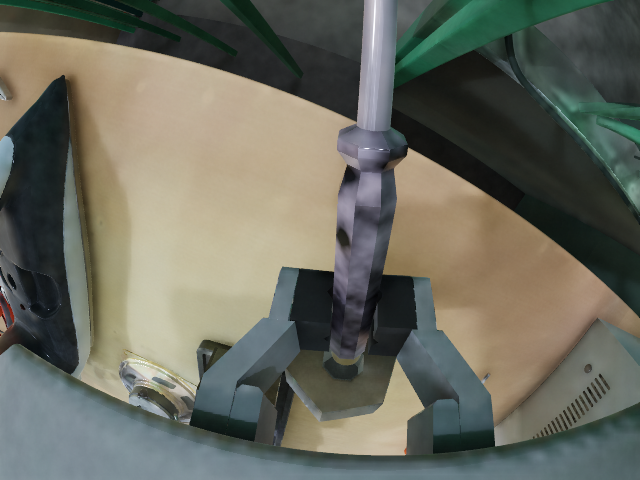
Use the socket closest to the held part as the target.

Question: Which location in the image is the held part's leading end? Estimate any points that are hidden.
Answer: (346, 353)
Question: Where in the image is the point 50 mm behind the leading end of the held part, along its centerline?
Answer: (362, 239)
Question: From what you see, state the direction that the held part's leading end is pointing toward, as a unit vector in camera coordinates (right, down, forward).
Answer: [0.00, 0.78, 0.63]
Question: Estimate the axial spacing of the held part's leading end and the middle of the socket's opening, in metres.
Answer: 0.0087 m
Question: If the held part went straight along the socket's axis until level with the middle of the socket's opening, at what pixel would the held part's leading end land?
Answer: (343, 362)
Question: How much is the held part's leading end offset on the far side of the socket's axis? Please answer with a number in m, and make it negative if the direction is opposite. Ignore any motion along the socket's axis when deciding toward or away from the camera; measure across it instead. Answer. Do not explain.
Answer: -0.0007
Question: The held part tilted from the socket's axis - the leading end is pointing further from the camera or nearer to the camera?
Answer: Nearer
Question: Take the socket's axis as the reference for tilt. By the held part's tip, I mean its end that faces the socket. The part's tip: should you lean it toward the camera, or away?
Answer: away
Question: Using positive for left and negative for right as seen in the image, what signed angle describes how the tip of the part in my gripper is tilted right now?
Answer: -4°
